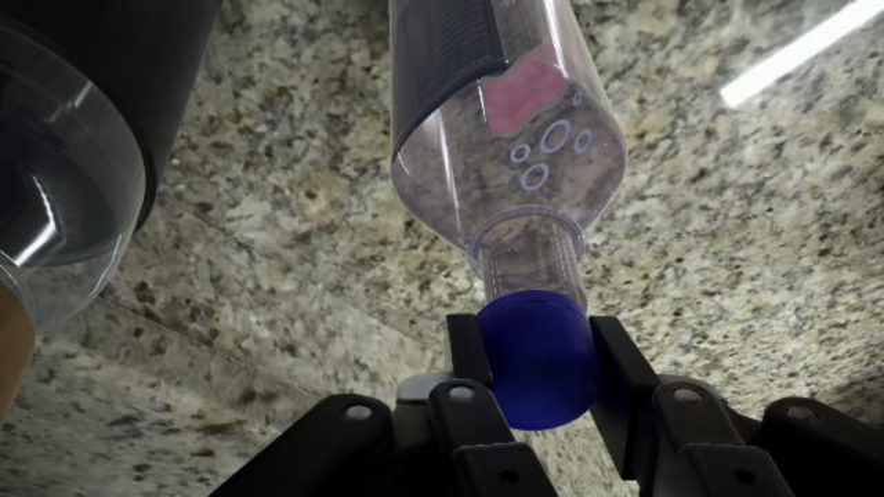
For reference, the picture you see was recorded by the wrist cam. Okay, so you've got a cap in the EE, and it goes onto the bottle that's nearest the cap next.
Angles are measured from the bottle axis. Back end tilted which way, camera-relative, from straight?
Toward the camera.
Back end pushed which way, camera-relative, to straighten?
Away from the camera.
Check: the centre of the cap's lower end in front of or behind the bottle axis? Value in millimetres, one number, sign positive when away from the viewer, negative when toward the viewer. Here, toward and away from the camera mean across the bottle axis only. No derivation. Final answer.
0.4
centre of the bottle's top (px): (537,311)
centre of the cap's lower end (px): (528,333)
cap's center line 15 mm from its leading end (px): (536,381)
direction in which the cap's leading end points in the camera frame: [-0.03, -0.63, 0.77]
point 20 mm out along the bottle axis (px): (551,378)
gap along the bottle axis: 6.0 mm
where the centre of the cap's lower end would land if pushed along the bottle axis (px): (524,314)
